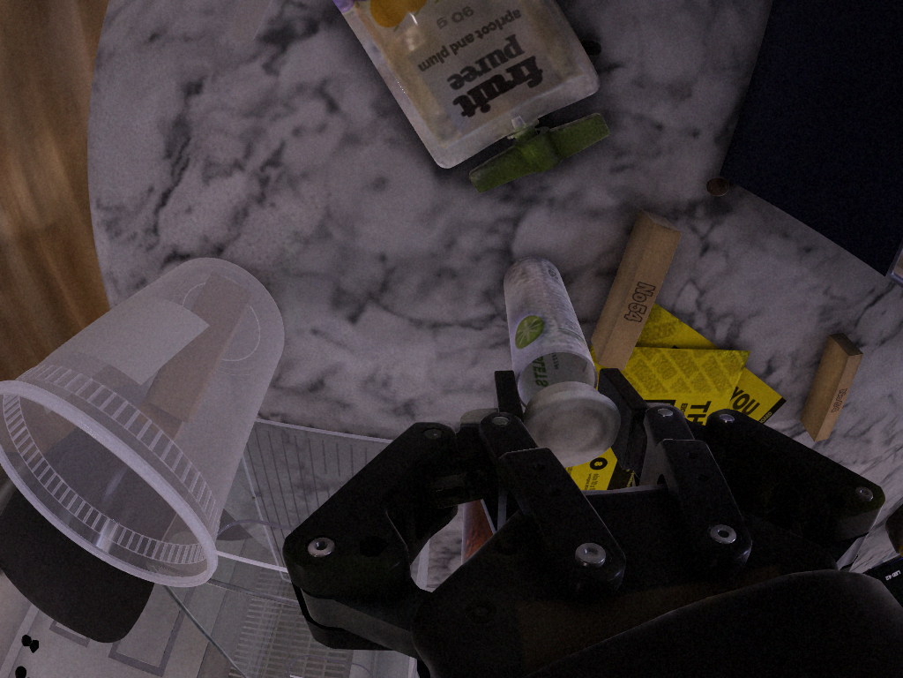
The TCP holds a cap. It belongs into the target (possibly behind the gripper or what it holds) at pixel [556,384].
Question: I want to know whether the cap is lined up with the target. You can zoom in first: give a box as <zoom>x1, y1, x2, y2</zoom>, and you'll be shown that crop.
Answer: <zoom>450, 310, 620, 480</zoom>
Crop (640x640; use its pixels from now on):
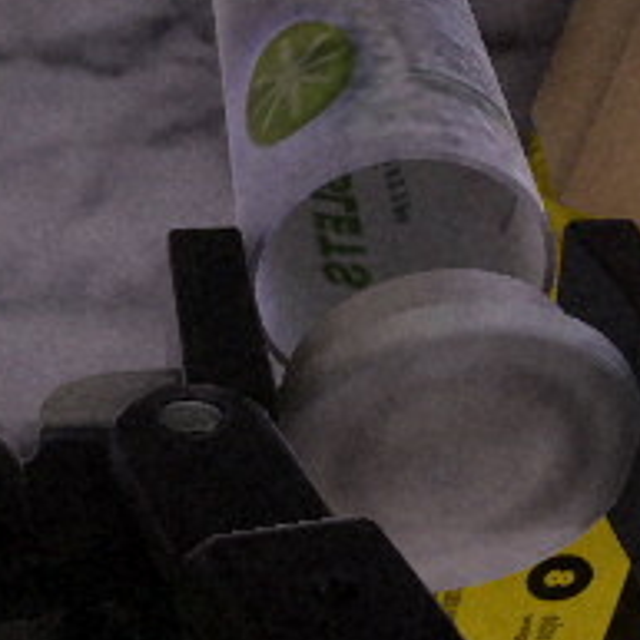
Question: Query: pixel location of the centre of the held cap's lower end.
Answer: [430, 382]
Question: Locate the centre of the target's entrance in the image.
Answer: [401, 280]
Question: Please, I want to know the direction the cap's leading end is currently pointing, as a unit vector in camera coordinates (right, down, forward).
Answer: [0.01, -0.59, 0.81]
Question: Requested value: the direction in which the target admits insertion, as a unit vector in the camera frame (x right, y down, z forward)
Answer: [0.05, -0.54, 0.84]
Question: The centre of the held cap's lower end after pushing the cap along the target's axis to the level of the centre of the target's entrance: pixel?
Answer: [414, 305]
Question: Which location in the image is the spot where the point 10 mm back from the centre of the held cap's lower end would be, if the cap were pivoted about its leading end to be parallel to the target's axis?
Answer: [447, 459]
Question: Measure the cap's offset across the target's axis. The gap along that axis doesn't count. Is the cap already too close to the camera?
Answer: No
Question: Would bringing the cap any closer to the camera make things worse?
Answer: No
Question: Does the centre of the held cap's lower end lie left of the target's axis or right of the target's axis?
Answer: Right
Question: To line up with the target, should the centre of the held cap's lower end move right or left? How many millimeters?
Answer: Left, 0.6 mm
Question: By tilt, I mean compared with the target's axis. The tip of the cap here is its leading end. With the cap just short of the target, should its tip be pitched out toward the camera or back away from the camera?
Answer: Back away from the camera
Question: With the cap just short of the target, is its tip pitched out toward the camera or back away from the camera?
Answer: Out toward the camera
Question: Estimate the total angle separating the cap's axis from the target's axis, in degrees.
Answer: 4 deg
